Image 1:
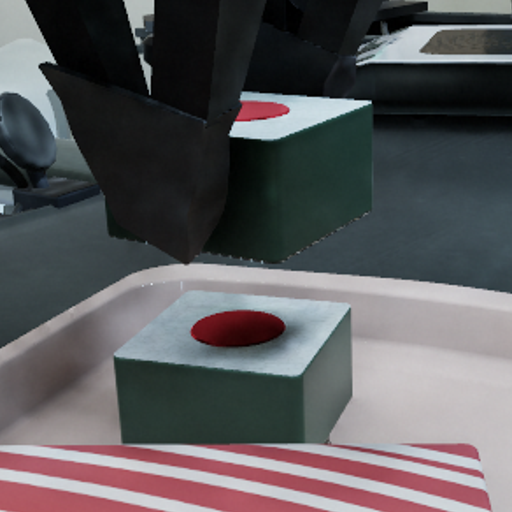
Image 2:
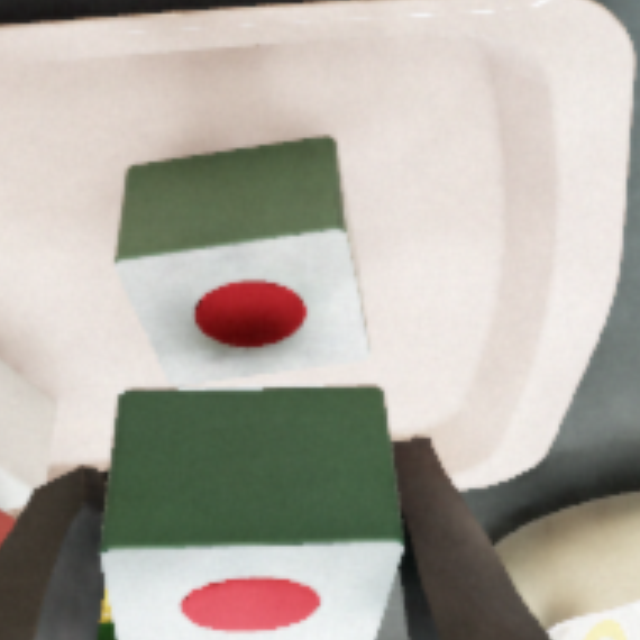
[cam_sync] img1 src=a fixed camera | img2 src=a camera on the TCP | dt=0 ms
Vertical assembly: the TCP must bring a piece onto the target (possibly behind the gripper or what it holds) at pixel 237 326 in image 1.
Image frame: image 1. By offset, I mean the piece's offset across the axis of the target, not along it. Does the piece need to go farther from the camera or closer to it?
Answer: Farther from the camera, by 1.9 mm.

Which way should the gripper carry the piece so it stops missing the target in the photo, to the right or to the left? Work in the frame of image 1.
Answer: It should carry it to the left.
